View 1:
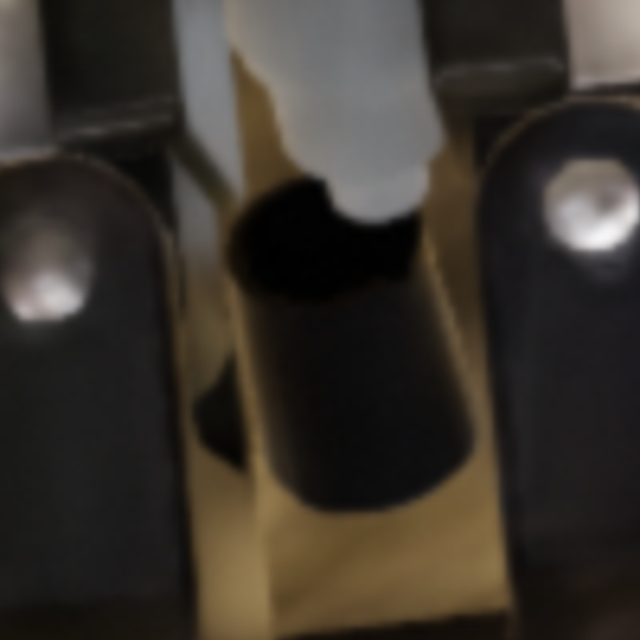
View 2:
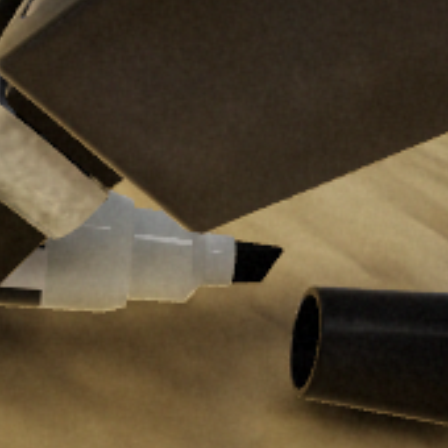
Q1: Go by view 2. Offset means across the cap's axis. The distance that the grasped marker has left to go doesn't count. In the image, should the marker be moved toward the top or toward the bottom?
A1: Bottom

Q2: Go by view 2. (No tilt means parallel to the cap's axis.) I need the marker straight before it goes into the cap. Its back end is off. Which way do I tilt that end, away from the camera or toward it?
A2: Toward the camera.

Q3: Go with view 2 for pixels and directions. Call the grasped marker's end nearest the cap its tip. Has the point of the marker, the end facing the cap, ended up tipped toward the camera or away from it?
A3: Toward the camera

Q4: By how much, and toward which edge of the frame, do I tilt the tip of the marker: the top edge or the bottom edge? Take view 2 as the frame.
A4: 2° toward the bottom edge

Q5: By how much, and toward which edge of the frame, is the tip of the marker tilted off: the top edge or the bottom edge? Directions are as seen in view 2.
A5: 2° toward the top edge
